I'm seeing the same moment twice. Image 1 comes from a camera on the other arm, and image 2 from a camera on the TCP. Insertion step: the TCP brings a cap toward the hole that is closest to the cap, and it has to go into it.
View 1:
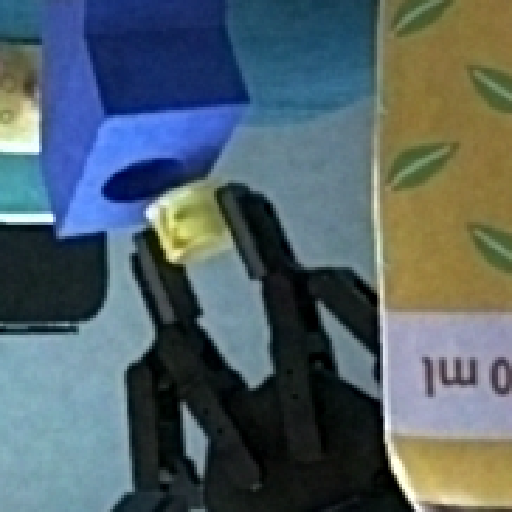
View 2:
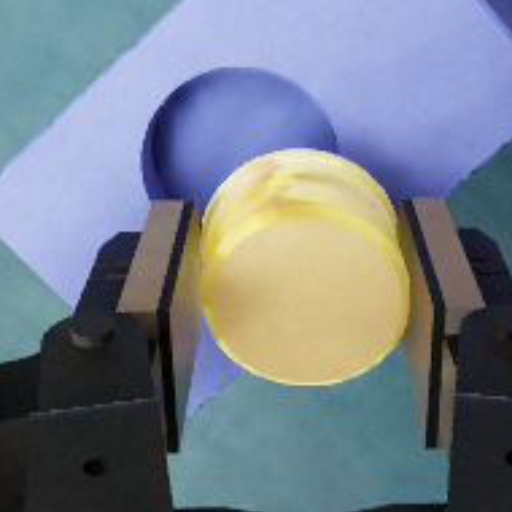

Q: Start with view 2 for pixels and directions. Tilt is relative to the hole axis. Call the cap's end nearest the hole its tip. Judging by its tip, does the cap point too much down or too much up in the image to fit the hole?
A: up
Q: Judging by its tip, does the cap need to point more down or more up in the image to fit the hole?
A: down
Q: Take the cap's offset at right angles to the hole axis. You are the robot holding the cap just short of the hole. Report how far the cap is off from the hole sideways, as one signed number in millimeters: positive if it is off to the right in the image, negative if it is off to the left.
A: +10.2 mm
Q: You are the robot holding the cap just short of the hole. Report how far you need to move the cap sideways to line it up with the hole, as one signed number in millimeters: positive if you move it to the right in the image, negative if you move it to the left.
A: -10.2 mm
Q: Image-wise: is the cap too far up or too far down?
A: Too far down
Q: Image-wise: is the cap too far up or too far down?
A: Too far down
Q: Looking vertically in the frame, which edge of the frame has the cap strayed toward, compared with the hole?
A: The bottom edge
